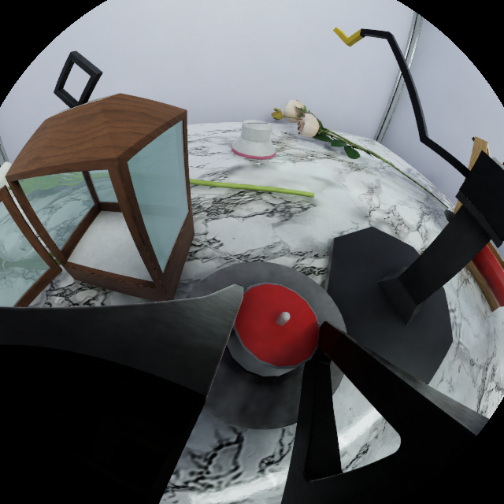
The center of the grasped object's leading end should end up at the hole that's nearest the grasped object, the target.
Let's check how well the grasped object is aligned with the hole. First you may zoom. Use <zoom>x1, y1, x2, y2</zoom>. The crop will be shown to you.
<zoom>200, 260, 350, 410</zoom>
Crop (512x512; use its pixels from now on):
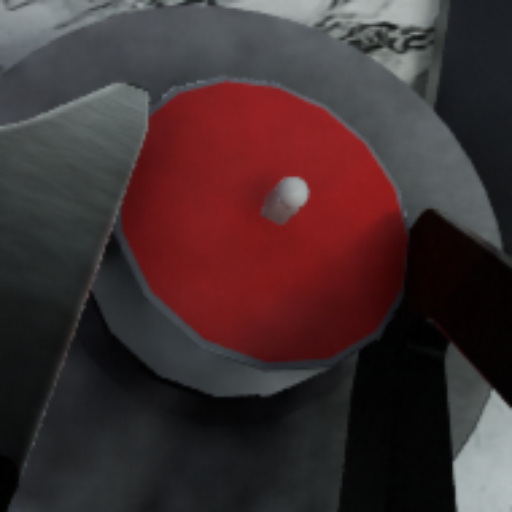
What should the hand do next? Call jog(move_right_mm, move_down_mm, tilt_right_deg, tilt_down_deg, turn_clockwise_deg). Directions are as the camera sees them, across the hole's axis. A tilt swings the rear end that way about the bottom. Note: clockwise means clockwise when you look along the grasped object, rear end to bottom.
jog(1.5, -0.9, -11, 7, 0)
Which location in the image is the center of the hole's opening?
(229, 261)
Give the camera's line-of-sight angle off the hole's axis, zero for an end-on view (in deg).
19°
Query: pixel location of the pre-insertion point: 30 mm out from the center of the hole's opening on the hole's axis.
(287, 184)
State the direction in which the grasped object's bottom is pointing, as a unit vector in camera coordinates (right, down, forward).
[-0.32, 0.69, 0.65]
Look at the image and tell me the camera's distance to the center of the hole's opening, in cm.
9.8 cm
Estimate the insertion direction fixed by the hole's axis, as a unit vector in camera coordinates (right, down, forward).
[-0.13, 0.63, 0.77]
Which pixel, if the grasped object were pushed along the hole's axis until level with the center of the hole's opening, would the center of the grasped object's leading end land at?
(219, 267)
